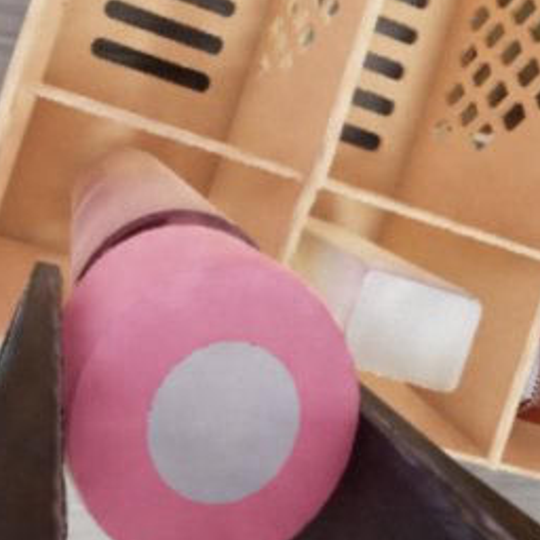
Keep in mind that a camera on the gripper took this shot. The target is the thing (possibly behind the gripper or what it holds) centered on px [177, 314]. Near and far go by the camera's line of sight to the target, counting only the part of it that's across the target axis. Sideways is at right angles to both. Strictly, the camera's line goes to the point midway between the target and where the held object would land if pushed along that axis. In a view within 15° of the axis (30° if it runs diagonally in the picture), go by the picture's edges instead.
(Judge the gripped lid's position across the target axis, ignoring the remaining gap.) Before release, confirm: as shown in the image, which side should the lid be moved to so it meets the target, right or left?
Right

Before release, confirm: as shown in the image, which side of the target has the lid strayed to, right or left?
Left

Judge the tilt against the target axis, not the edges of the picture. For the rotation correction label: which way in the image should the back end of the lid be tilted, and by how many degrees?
Left, 5°

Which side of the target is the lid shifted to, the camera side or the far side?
The far side, 2.2 mm.

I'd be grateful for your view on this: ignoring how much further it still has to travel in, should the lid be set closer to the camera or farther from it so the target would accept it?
closer
